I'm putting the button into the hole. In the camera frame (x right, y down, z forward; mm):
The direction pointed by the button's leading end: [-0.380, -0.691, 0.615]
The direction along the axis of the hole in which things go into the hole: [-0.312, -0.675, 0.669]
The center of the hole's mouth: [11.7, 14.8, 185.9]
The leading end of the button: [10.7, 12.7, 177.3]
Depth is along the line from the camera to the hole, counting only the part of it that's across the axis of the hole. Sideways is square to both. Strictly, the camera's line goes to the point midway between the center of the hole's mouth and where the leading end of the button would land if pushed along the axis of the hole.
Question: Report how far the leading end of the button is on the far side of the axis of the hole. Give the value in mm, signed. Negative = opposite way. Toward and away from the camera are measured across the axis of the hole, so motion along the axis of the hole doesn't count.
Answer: -7.9
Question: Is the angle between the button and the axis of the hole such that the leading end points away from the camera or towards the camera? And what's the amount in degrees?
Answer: Towards, 4 degrees
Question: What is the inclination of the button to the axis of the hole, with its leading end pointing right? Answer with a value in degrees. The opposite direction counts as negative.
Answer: -3
